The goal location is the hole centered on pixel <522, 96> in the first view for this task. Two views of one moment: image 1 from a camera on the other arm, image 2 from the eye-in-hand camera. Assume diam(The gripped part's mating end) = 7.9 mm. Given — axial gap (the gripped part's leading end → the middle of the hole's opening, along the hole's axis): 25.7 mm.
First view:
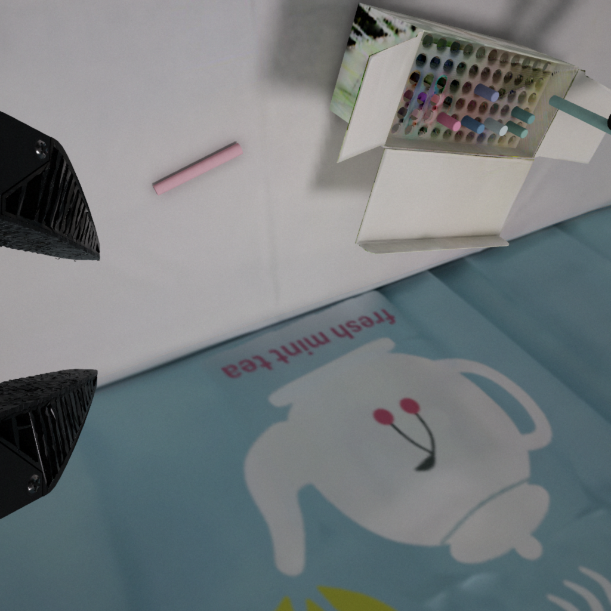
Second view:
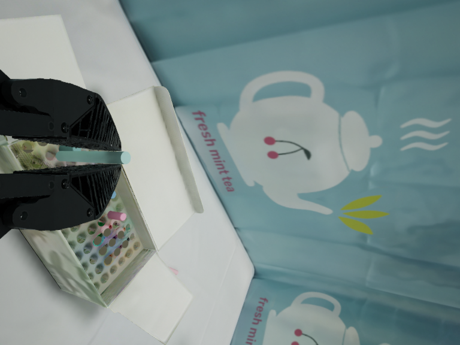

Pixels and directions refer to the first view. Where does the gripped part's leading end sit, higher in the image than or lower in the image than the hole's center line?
Higher
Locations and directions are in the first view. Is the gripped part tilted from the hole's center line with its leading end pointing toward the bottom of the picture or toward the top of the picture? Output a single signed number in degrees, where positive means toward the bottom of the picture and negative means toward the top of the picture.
-1
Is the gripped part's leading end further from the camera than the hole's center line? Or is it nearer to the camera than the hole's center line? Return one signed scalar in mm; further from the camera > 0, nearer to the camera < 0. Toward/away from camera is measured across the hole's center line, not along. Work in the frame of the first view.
+2.4
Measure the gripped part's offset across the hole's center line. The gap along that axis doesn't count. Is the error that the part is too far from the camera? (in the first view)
Yes
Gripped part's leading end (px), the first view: x=552, y=99
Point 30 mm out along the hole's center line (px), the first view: x=549, y=109
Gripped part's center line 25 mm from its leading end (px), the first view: x=577, y=111
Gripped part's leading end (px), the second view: x=60, y=156
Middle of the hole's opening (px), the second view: x=50, y=155
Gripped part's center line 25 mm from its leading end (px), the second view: x=81, y=156
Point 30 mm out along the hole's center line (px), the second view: x=72, y=156
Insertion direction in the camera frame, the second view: [-0.88, -0.04, 0.47]
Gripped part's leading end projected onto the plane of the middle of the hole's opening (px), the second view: x=41, y=155
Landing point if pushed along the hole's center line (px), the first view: x=528, y=89
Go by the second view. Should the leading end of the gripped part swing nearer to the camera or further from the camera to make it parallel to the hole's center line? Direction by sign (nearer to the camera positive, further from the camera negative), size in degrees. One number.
-1
